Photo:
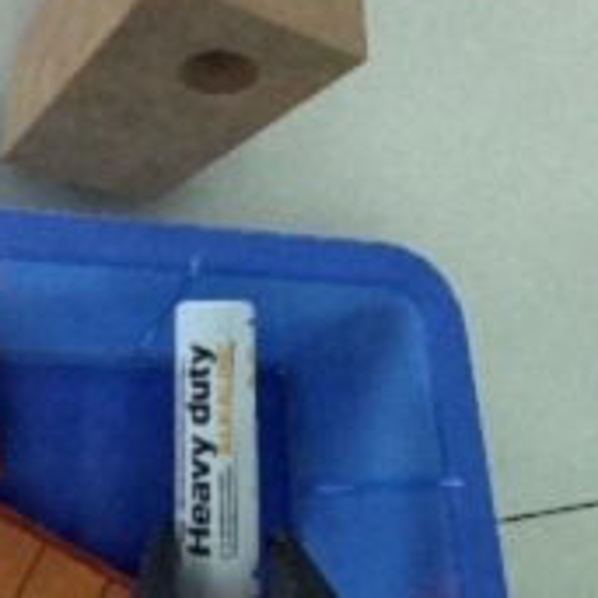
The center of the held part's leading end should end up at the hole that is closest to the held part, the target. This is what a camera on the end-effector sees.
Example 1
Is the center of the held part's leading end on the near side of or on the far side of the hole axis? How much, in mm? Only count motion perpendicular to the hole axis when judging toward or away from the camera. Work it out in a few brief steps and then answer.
Leading end at (214, 302), hole at (218, 73)
Gap along the axis ≈ 48.5 mm
Pushed straight in, it lands at (217, 79)
Its miss has a component of 5.5 px to the far side
Scale that way ≈ 2.59 px/mm
Offset = 5.5 / 2.59 = 2.1 mm
=> 2.1 mm to the far side

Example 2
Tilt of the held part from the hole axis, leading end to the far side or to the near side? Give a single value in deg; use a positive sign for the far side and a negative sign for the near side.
-11

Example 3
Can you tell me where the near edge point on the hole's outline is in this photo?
(218, 50)

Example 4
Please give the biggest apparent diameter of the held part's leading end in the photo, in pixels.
76

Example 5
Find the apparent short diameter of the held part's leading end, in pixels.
6

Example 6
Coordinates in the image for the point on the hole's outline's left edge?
(177, 73)

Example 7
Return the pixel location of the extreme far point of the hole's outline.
(218, 94)

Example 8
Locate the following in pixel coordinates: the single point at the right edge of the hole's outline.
(259, 73)

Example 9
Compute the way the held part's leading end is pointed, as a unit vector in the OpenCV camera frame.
[0.00, -0.97, 0.24]

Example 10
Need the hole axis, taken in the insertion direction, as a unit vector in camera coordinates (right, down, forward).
[0.03, -0.91, 0.42]

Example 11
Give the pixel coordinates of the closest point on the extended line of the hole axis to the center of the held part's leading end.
(215, 299)

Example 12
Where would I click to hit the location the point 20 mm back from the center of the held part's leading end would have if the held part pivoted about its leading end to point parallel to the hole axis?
(213, 416)

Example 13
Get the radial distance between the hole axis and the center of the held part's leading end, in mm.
2.1
